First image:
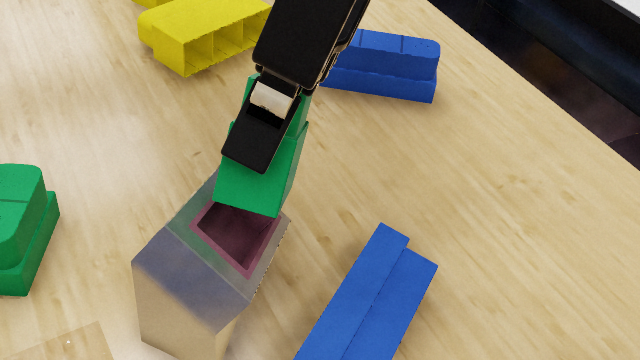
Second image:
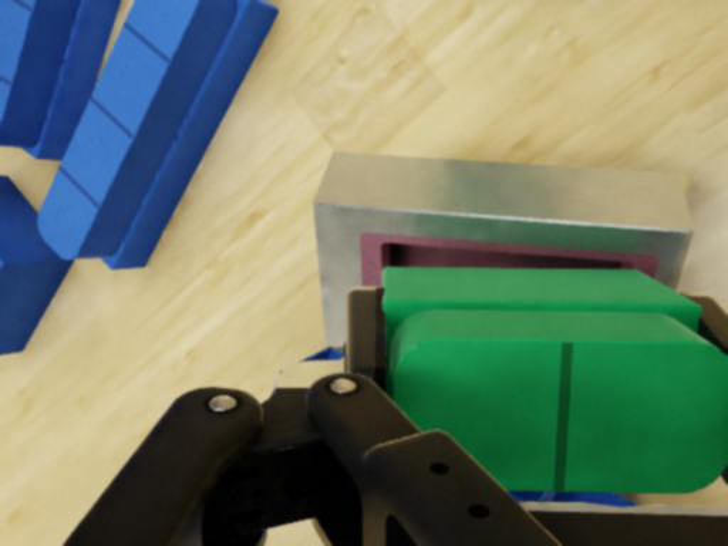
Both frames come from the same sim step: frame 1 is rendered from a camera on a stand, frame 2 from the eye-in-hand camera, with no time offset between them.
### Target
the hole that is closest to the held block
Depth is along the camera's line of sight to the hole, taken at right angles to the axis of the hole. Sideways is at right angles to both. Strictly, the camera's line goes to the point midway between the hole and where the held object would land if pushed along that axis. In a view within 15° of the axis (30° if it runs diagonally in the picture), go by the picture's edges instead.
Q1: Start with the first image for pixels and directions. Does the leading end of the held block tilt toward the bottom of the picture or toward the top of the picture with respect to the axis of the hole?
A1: Down
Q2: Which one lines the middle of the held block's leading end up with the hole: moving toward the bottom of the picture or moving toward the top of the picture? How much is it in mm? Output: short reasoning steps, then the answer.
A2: Leading end at (255, 193), hole at (239, 221)
Gap along the axis ≈ 16.2 mm
Pushed straight in, it lands at (234, 213)
Its miss has a component of 9.0 px toward the top of the picture
Scale that way ≈ 1.96 px/mm
Offset = 9.0 / 1.96 = 4.6 mm
Answer: 4.6 mm down
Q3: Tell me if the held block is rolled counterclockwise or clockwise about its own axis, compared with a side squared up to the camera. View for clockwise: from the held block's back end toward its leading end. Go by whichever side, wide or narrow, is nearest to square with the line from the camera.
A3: Clockwise
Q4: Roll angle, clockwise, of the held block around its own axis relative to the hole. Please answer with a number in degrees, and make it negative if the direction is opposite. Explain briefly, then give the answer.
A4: Across its leading end, its midline runs from (225, 184) to (285, 201)
Matched to the hole, that would run from (225, 184) to (284, 201)
So it's rolled about 1° counterclockwise
Answer: -1
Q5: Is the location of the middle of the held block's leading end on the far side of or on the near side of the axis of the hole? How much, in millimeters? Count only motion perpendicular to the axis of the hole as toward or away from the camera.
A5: 2.1 mm to the far side
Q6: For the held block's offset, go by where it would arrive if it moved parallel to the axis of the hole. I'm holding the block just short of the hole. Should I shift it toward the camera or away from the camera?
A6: I should shift it toward the camera.
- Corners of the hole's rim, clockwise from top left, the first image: (233, 178), (276, 217), (247, 271), (196, 225)
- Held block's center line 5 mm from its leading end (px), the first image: (257, 183)
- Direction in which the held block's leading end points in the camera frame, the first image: [-0.26, 0.94, 0.23]
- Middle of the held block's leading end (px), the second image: (508, 329)
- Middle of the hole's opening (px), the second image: (499, 299)
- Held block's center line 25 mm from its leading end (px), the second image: (527, 360)
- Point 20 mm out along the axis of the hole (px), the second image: (496, 352)
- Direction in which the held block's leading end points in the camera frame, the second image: [0.02, -0.19, 0.98]
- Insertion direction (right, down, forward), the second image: [0.17, -0.63, 0.76]
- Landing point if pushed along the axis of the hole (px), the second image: (510, 287)
